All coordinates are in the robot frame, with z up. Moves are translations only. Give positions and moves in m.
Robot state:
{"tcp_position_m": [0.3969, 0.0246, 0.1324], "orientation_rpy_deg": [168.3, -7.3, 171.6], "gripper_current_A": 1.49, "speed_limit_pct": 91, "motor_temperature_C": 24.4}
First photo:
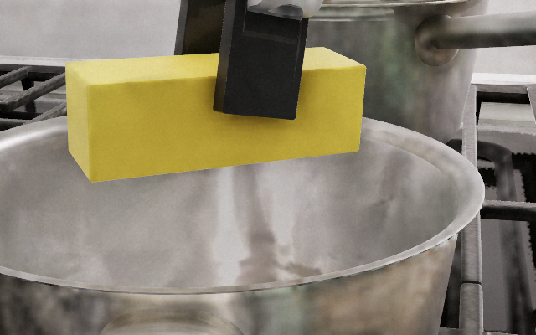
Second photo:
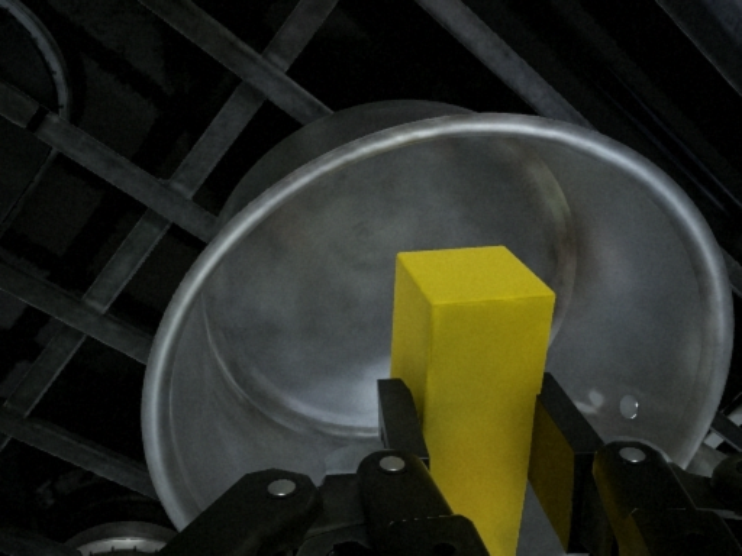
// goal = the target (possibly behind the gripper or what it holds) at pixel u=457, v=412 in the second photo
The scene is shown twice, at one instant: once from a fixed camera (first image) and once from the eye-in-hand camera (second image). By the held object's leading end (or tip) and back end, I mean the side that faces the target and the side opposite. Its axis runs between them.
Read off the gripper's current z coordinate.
0.1324 m
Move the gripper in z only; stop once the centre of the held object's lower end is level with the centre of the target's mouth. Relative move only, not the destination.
[0.0000, 0.0000, -0.0027]
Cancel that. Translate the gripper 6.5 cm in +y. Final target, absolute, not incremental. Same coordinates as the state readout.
[0.3969, 0.0896, 0.1324]
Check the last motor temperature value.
24.4 C
